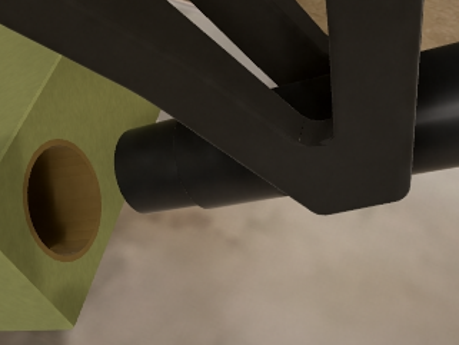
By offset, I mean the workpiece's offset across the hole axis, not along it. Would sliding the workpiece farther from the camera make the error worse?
Yes

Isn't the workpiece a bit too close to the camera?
No

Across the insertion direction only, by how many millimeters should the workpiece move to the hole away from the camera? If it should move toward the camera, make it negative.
-2 mm

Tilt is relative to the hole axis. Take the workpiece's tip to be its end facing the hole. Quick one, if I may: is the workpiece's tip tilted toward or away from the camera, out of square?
Away

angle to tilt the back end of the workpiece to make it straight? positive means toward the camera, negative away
-2°

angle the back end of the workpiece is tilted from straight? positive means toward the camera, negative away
+2°

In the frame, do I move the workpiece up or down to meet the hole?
down

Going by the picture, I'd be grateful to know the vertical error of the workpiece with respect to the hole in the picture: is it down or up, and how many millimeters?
Up, 3 mm

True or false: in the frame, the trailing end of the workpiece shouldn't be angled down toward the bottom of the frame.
False
